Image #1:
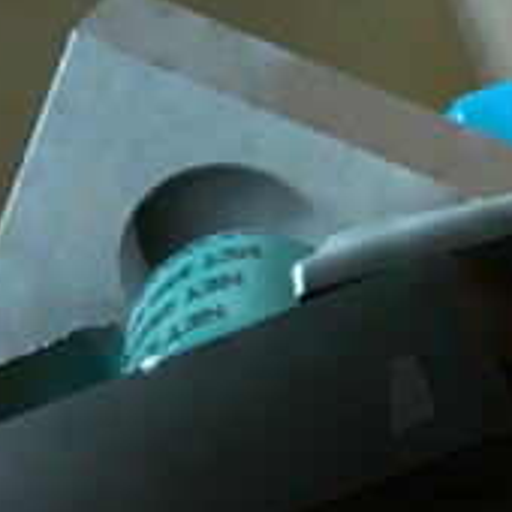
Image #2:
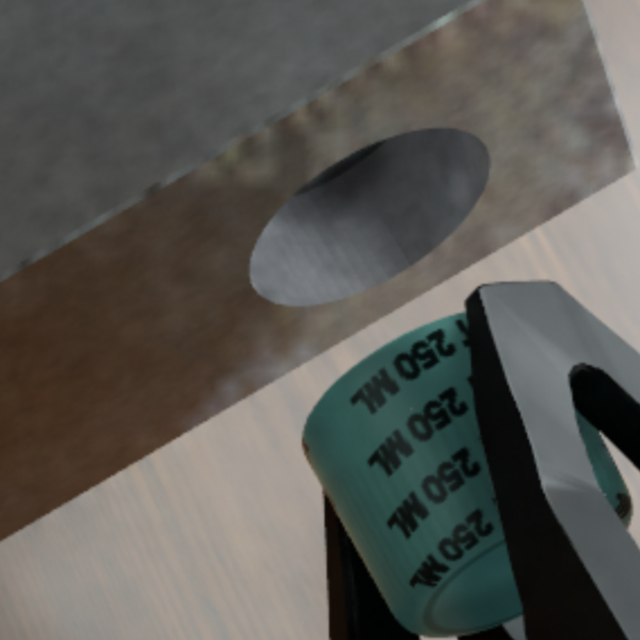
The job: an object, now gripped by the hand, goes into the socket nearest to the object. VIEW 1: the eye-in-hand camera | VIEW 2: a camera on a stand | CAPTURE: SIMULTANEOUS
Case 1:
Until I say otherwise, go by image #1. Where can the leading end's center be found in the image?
(251, 340)
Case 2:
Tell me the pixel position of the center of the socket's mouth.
(226, 267)
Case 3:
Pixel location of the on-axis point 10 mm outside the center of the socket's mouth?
(220, 295)
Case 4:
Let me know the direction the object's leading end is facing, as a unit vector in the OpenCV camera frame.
[0.02, -0.21, 0.98]
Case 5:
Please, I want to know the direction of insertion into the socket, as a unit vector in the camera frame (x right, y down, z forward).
[0.07, -0.21, 0.97]
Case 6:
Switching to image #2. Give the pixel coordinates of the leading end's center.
(419, 380)
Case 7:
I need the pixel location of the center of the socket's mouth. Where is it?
(371, 218)
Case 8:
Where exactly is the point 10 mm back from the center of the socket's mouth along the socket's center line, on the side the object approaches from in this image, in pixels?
(408, 279)
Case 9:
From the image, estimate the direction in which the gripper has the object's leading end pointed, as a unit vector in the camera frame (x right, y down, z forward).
[-0.43, -0.78, 0.45]
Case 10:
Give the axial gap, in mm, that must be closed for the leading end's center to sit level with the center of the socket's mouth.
22 mm
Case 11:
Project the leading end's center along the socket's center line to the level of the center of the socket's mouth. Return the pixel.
(337, 244)
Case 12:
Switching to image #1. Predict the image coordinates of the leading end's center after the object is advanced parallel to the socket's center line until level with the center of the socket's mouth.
(260, 272)
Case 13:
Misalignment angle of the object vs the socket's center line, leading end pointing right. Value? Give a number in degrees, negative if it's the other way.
-3
